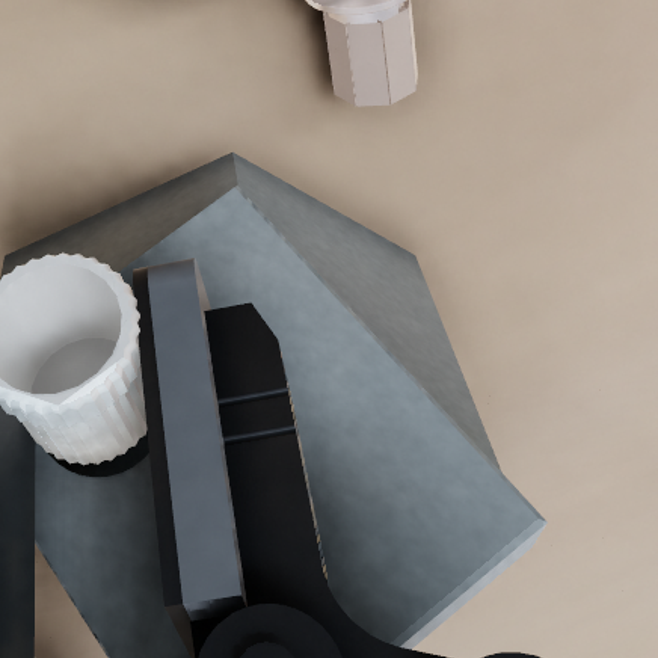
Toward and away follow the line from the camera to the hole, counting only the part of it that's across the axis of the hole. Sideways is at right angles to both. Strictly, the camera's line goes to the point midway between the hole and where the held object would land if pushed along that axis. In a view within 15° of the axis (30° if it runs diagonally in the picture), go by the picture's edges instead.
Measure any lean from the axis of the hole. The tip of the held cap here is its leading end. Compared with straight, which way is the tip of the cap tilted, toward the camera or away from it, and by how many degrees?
Toward the camera, 7°

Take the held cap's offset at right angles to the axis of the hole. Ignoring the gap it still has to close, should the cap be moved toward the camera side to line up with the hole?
No

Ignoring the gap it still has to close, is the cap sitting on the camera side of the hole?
Yes
